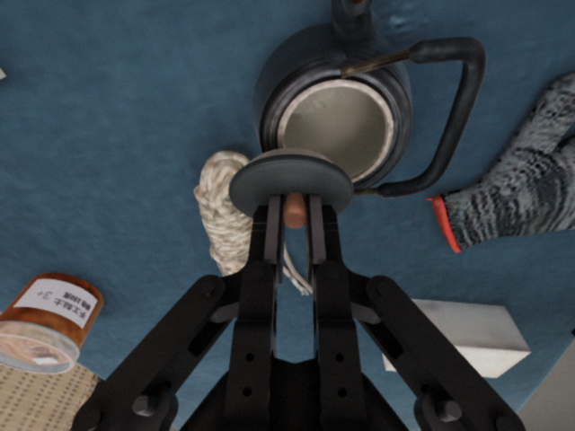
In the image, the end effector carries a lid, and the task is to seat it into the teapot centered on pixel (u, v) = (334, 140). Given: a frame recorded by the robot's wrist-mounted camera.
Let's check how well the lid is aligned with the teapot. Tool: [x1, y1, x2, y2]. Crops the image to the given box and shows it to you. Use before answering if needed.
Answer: [20, 10, 370, 360]
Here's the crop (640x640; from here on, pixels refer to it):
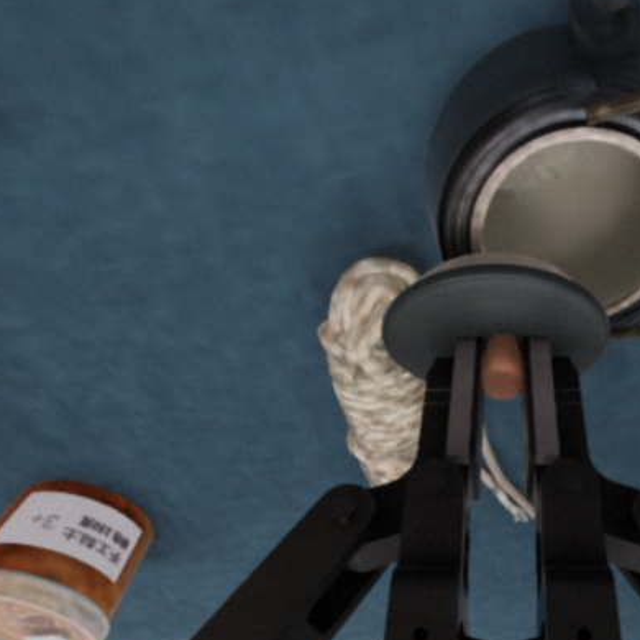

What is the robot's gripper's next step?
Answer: Tilt the lid's rear end 3° to the right and 21° toward the viewer, pivoting on its leading end. Move the lid 24.1 mm to the right and 11.7 mm toward the viewer. Then slide it straight in.

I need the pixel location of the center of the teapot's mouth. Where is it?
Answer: (575, 238)

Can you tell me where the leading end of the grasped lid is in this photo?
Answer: (495, 307)

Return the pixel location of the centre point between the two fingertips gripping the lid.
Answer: (503, 378)

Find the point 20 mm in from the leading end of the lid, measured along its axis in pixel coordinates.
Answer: (495, 369)

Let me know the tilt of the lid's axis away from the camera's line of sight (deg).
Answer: 55°

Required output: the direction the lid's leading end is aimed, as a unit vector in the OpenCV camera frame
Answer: [0.01, -0.88, 0.47]

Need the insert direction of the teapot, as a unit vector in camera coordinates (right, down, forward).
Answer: [0.02, -0.65, 0.76]

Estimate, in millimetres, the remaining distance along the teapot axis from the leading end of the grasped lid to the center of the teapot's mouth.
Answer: 13.5 mm

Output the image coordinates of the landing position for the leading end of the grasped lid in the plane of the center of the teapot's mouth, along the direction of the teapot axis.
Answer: (496, 283)

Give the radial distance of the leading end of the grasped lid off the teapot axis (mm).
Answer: 26.8 mm
